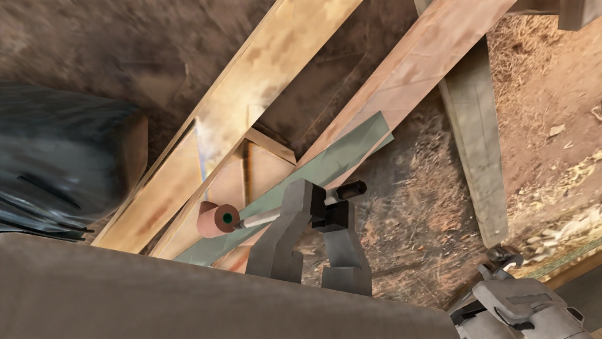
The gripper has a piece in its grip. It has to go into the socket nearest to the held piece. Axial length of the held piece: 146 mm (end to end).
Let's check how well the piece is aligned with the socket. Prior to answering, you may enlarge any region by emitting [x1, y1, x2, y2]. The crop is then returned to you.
[200, 190, 300, 290]
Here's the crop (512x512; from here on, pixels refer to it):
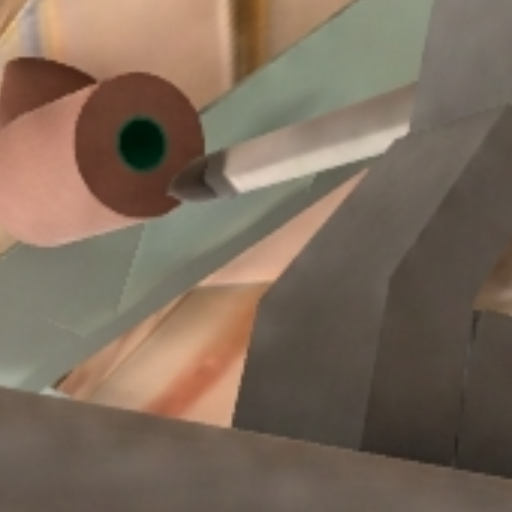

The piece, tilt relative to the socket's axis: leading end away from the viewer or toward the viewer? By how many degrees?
9.6° away

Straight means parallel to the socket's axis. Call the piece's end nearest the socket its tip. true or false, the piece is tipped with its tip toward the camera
false
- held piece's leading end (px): [165, 191]
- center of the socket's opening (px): [142, 143]
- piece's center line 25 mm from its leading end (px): [227, 172]
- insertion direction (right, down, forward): [-0.73, 0.32, 0.60]
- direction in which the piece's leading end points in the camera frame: [-0.62, 0.31, 0.72]
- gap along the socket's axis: 2.1 mm
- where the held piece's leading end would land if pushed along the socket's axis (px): [159, 193]
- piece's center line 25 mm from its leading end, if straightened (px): [249, 166]
